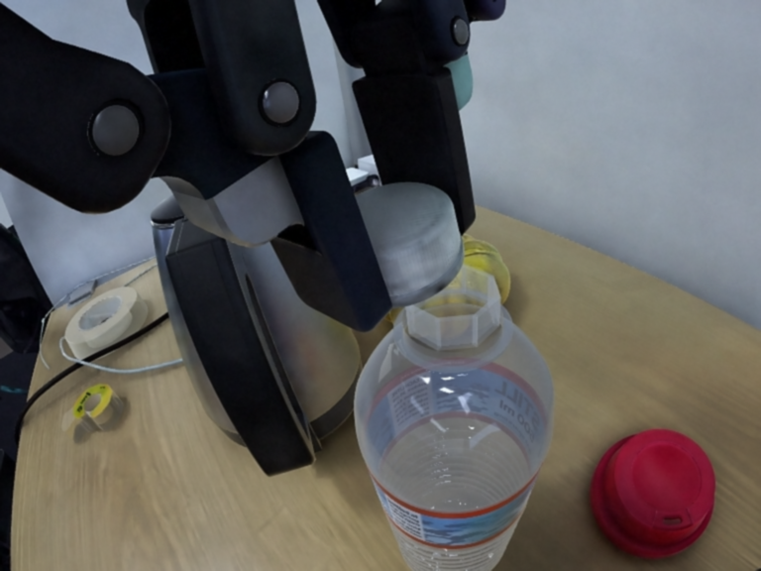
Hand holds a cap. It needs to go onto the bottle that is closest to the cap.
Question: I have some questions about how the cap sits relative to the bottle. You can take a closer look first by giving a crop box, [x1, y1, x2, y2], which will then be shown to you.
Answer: [190, 120, 530, 460]
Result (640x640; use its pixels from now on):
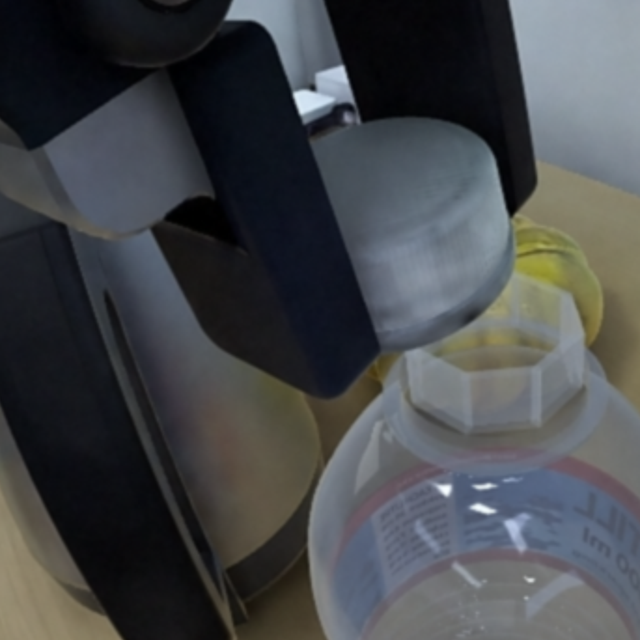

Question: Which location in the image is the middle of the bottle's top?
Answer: (492, 320)

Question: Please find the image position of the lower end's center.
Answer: (392, 265)

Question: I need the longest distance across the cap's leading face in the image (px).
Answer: 247 px

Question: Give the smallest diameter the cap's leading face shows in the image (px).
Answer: 155 px

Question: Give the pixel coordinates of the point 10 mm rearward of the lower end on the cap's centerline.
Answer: (371, 195)

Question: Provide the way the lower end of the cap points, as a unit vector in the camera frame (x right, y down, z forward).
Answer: [0.26, 0.71, 0.65]

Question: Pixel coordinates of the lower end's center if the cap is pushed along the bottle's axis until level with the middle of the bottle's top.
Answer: (402, 335)

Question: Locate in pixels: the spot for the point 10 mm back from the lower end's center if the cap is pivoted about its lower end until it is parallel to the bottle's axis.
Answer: (381, 187)

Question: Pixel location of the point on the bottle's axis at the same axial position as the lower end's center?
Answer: (488, 250)

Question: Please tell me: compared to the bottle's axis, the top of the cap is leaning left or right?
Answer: Left

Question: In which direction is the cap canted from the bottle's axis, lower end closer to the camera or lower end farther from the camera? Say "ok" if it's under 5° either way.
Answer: Farther

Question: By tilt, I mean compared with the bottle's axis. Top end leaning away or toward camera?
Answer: toward

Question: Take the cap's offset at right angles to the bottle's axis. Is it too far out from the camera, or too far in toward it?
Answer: Too far in toward the camera, 1.3 mm.

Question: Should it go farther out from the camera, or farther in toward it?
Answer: Farther out from the camera, 1.3 mm.

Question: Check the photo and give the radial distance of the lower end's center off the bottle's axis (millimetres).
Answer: 11.4 mm
